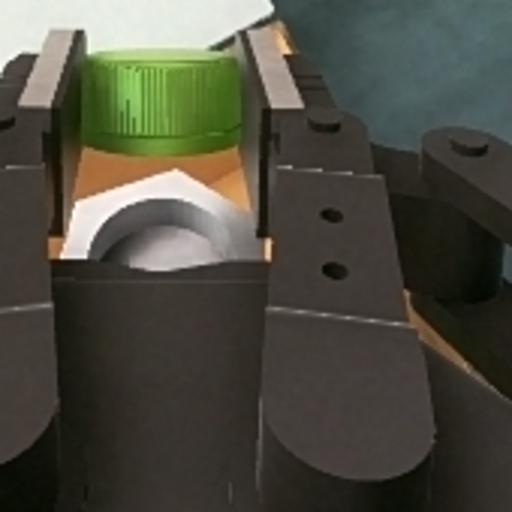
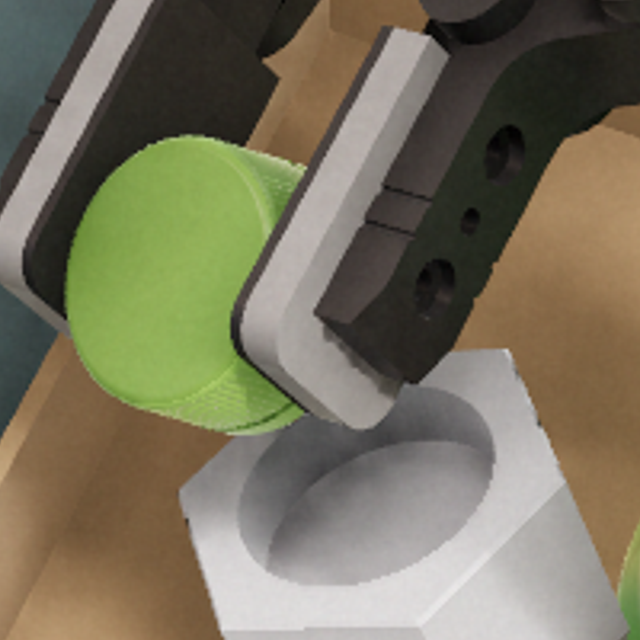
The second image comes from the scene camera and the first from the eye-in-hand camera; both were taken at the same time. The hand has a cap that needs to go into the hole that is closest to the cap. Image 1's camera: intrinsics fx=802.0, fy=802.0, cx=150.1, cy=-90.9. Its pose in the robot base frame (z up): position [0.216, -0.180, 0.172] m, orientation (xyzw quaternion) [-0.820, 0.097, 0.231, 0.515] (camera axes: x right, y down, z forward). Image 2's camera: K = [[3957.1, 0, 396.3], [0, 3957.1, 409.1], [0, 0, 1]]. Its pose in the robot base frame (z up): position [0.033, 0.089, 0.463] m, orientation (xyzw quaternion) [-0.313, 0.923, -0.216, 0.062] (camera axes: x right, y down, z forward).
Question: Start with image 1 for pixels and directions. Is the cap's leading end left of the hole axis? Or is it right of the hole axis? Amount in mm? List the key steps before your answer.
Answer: Leading end at [160, 139], hole at [162, 258]
Gap along the axis ≈ 32.0 mm
Pushed straight in, it lands at [163, 250]
Its miss has a component of 0.9 px right
Scale that way ≈ 4.84 px/mm
Offset = 0.9 / 4.84 = 0.2 mm
Answer: right, 0.2 mm

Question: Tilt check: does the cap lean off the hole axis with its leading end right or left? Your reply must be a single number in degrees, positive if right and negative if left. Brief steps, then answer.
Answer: Leading end at [160, 139]
10 mm back along its center line: [160, 85]
If it were straight, that would be at [159, 99]
The difference has a component of 1.0 px right
At about 5.4 px/mm, that's 1.0 / 5.4 = 0.2 mm
Its tail end leans asin(0.2 / 10) = 1° that way, so its leading end points left
Answer: -1

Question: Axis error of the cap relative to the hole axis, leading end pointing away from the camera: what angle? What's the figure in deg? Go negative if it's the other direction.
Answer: -35
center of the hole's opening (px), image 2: [365, 483]
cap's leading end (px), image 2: [258, 298]
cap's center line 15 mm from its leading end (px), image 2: [170, 271]
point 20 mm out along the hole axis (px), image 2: [307, 362]
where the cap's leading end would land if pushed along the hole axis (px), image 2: [354, 495]
